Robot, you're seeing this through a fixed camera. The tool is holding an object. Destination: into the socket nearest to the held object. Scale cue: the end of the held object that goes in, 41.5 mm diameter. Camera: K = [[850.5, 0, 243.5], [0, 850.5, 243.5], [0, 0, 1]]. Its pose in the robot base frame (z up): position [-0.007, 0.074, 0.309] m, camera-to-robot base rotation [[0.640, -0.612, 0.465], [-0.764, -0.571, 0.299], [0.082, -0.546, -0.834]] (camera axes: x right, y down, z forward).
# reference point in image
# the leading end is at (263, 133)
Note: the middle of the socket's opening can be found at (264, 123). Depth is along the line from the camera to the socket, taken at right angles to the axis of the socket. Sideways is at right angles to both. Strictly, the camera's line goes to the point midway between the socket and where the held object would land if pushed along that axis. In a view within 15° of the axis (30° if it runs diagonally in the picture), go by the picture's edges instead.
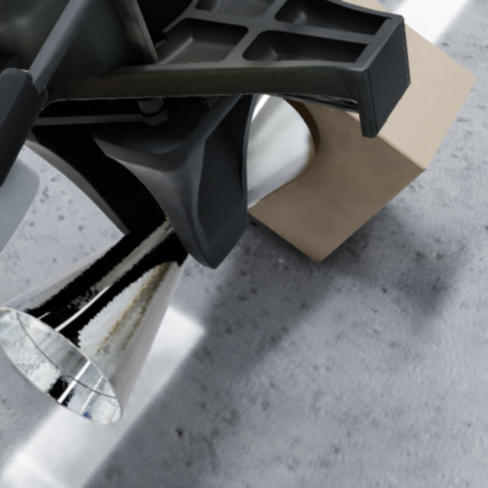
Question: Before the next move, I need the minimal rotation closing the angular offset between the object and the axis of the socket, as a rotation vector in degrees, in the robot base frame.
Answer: [1, -3, 3]
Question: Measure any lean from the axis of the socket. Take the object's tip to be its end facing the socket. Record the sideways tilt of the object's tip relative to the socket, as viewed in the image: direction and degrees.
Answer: Right, 4°
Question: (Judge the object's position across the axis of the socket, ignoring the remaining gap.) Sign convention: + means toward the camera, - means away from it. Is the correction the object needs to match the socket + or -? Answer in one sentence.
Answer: The correction is +.
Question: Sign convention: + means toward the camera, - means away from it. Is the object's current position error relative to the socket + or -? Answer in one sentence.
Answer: The error is -.
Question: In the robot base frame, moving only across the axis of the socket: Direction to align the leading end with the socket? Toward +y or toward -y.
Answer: +y
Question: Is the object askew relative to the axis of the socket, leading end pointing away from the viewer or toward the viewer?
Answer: away
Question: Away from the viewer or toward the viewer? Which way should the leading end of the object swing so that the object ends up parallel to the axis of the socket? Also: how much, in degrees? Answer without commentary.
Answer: toward, 2 deg
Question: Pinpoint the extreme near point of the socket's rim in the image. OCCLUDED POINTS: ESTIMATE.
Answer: (288, 90)
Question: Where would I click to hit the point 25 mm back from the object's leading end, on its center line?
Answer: (224, 176)
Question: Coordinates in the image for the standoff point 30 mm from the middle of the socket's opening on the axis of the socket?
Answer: (222, 180)
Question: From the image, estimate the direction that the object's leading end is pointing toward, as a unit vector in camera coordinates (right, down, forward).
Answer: [0.53, -0.65, 0.54]
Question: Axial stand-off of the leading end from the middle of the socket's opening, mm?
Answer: 3 mm
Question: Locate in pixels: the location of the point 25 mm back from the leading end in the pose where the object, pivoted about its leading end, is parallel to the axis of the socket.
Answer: (228, 181)
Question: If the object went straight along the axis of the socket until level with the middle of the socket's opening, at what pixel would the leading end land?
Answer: (267, 128)
